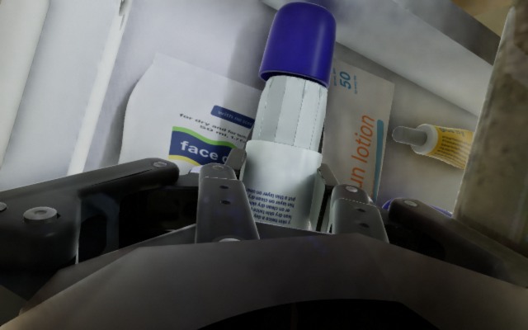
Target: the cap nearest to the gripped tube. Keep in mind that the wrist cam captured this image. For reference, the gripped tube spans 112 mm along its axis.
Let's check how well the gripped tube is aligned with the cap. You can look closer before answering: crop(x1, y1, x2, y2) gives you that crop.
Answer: crop(200, 20, 420, 240)
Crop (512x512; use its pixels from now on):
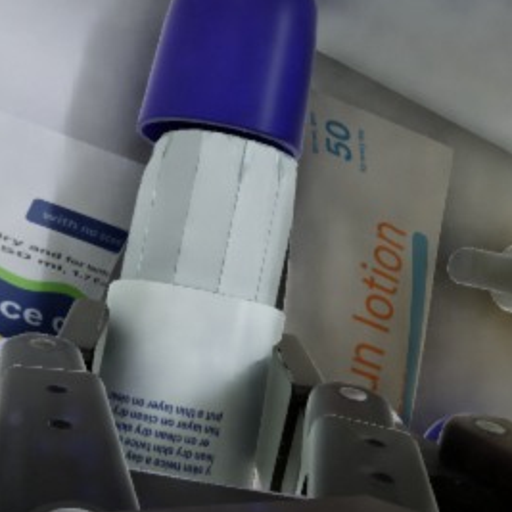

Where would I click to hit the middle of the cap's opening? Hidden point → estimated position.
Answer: [217, 144]

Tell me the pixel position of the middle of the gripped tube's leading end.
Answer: [223, 157]

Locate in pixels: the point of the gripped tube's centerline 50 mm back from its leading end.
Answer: [175, 396]

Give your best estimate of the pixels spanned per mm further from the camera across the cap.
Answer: 1.0

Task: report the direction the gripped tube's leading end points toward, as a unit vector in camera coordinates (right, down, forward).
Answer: [0.20, -0.98, 0.04]

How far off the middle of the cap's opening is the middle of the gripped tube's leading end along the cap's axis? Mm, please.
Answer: 4.2 mm

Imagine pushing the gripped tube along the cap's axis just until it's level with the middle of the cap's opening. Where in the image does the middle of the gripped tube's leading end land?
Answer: [228, 137]

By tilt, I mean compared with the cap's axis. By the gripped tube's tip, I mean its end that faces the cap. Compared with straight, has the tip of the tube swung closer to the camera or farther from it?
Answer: farther

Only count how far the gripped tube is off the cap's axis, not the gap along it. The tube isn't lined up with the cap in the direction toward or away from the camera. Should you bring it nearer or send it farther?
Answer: Farther

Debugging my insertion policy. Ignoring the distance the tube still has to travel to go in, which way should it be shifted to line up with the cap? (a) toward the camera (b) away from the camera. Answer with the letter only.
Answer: b

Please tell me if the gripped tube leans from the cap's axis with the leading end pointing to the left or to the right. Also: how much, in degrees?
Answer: 0°
